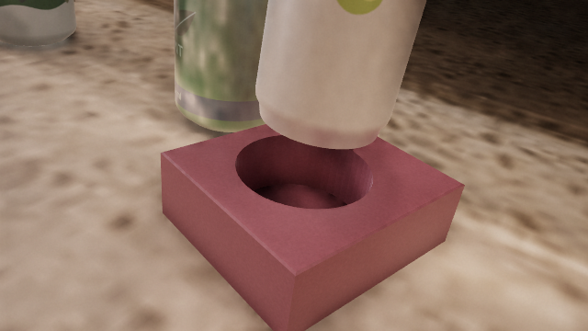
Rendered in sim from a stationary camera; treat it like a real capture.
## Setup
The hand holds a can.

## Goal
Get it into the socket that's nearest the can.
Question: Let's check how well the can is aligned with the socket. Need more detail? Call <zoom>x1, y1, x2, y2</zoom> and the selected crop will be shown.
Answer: <zoom>160, 0, 490, 330</zoom>
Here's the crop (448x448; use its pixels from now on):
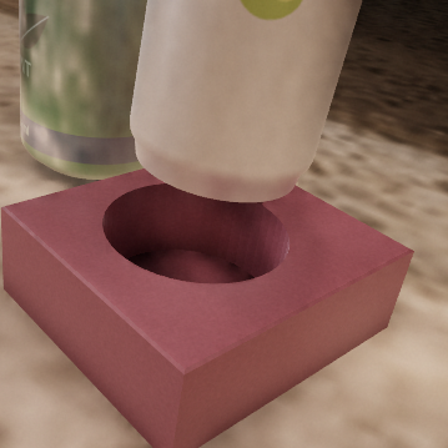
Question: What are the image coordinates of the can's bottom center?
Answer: [215, 164]
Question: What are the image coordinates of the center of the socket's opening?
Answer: [196, 227]
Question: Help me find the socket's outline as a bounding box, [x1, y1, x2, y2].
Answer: [102, 183, 289, 283]
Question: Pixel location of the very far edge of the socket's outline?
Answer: [203, 184]
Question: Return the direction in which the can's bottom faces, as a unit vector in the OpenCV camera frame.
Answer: [-0.18, 0.85, 0.49]
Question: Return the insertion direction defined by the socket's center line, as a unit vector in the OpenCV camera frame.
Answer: [-0.11, 0.85, 0.51]
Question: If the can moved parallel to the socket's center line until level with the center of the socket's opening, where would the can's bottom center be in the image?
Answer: [206, 226]
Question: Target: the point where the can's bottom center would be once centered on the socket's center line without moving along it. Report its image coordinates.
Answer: [205, 165]
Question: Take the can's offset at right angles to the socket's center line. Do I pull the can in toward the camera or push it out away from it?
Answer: Pull it in toward the camera, 1.4 mm.
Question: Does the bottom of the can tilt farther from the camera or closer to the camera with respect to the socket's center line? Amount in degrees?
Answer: Closer, 2°
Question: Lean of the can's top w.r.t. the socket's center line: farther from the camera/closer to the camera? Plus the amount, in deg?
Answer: Farther, 2°
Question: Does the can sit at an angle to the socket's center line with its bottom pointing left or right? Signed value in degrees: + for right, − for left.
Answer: -4
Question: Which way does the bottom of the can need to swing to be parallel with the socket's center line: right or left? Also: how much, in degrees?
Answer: Right, 4°
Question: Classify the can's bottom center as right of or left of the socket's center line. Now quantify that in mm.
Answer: Right, 2.8 mm
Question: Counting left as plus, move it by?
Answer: 2.8 mm
